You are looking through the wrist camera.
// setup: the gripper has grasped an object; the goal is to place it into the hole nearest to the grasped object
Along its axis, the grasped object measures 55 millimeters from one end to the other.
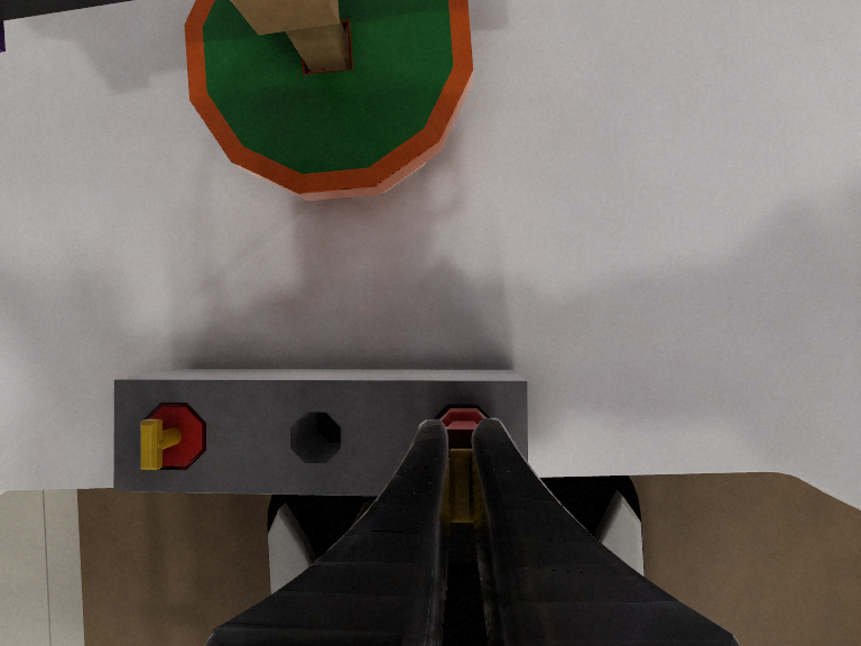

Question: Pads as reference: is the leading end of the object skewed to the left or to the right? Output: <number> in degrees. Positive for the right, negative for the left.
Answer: 1
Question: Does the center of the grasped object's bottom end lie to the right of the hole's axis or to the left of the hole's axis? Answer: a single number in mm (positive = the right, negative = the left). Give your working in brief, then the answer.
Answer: Leading end at [464, 439], hole at [462, 439]
Gap along the axis ≈ 3.1 mm
Pushed straight in, it lands at [464, 437]
Its miss has a component of 1.8 px to the right
Scale that way ≈ 3.25 px/mm
Offset = 1.8 / 3.25 = 0.6 mm
Answer: 0.6
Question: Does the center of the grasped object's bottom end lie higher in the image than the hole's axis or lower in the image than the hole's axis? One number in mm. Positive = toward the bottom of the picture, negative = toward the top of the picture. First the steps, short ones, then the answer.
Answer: Leading end at [464, 439], hole at [462, 439]
Gap along the axis ≈ 3.1 mm
Pushed straight in, it lands at [464, 437]
Its miss has a component of 1.8 px toward the top of the picture
Scale that way ≈ 3.26 px/mm
Offset = 1.8 / 3.26 = 0.6 mm
Answer: -0.6
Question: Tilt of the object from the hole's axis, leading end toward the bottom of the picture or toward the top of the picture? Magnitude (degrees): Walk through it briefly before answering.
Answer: Leading end at [464, 439]
50 mm back along its center line: [462, 482]
If it were straight, that would be at [463, 488]
The difference has a component of 6.2 px toward the top of the picture
At about 4.79 px/mm, that's 6.2 / 4.79 = 1.3 mm
Its rear end leans asin(1.3 / 50) = 1° that way, so its leading end points toward the bottom of the picture
Answer: down, 1 deg
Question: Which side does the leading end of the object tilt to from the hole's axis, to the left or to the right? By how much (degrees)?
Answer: 0 deg
